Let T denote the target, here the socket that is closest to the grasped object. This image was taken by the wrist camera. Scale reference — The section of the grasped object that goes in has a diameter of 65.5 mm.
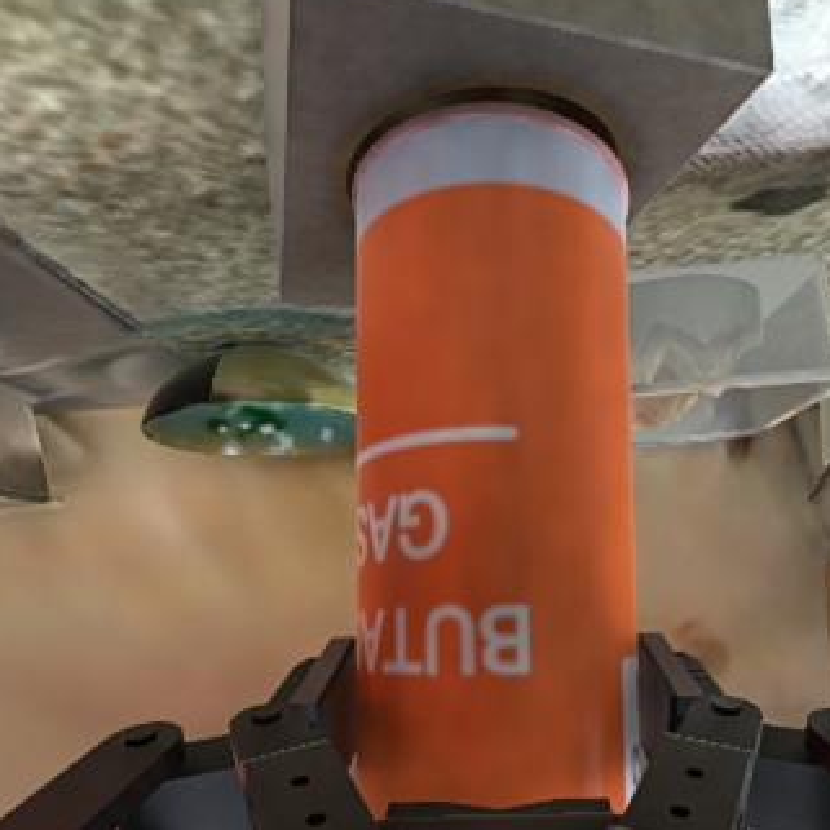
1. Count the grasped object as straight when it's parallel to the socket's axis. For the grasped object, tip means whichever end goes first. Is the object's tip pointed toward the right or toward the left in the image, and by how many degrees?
Toward the right, 4°
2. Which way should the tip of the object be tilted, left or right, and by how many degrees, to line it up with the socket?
Left, 4 degrees
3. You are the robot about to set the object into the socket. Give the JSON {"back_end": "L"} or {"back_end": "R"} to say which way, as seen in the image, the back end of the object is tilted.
{"back_end": "L"}
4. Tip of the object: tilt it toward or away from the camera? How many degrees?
Toward, 5°
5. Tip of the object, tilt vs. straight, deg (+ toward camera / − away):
-5°
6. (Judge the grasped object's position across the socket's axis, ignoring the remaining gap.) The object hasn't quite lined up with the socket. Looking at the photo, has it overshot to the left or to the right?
It has overshot to the right.
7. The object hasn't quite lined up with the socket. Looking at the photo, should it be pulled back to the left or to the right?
It should be pulled back to the left.
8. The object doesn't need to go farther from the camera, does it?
Yes, it does.
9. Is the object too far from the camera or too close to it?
Too close to the camera, by 2.8 mm.
